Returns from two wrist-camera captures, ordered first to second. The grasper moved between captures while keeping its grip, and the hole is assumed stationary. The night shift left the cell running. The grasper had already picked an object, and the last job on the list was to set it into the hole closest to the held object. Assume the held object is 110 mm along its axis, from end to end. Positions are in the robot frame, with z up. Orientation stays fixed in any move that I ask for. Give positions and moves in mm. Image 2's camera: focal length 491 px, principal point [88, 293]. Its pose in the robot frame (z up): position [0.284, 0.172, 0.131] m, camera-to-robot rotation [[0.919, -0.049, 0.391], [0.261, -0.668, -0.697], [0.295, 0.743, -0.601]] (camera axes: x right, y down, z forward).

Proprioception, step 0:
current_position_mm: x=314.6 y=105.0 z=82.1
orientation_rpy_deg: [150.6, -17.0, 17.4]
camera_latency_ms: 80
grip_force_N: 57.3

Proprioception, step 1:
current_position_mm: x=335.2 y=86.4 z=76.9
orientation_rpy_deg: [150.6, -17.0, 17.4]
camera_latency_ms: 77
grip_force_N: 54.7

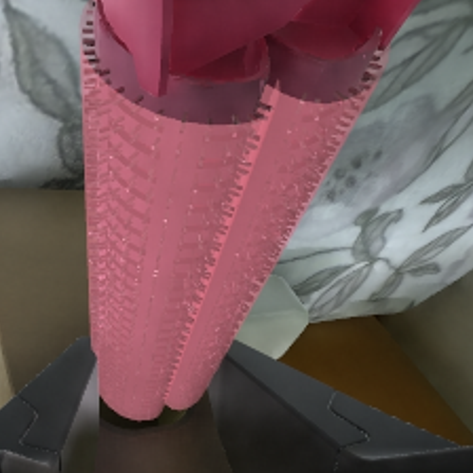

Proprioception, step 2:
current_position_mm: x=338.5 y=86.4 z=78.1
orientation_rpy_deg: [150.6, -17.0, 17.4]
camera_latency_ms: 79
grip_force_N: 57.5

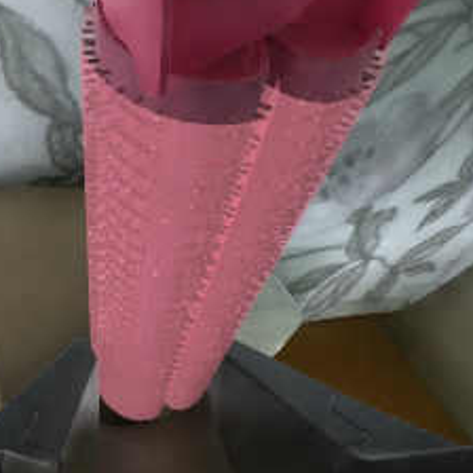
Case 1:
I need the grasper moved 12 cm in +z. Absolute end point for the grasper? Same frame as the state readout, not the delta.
x=338.5 y=86.4 z=198.1

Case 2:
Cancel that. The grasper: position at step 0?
x=314.6 y=105.0 z=82.1

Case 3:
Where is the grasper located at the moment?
x=338.5 y=86.4 z=78.1
